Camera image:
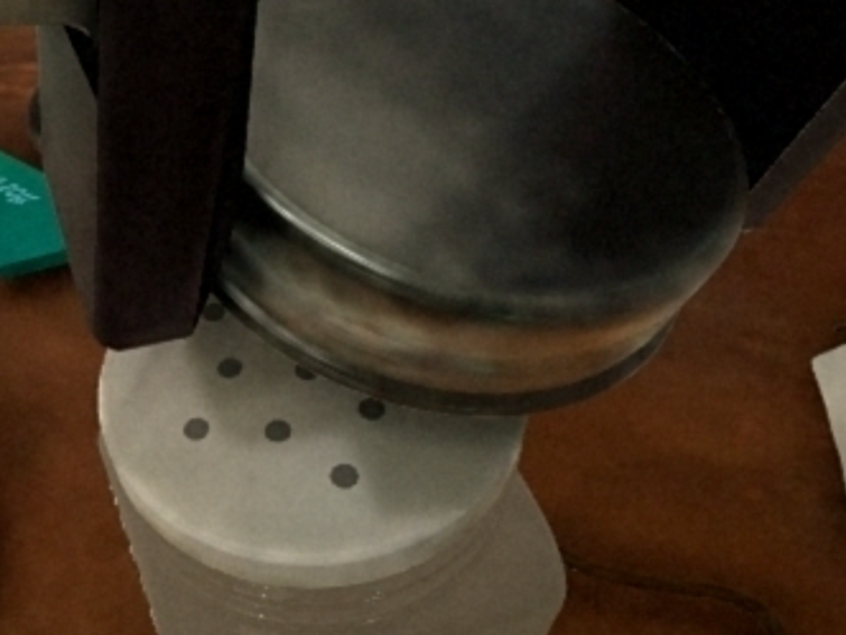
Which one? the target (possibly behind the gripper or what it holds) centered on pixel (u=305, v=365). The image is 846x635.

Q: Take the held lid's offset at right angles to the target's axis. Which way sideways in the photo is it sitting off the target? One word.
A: right

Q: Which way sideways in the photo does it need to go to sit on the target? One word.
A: left

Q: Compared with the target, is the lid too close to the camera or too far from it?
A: Too far

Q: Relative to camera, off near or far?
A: Far

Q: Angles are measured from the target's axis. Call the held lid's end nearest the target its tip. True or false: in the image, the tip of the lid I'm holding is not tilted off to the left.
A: False

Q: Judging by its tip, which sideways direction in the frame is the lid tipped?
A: Left
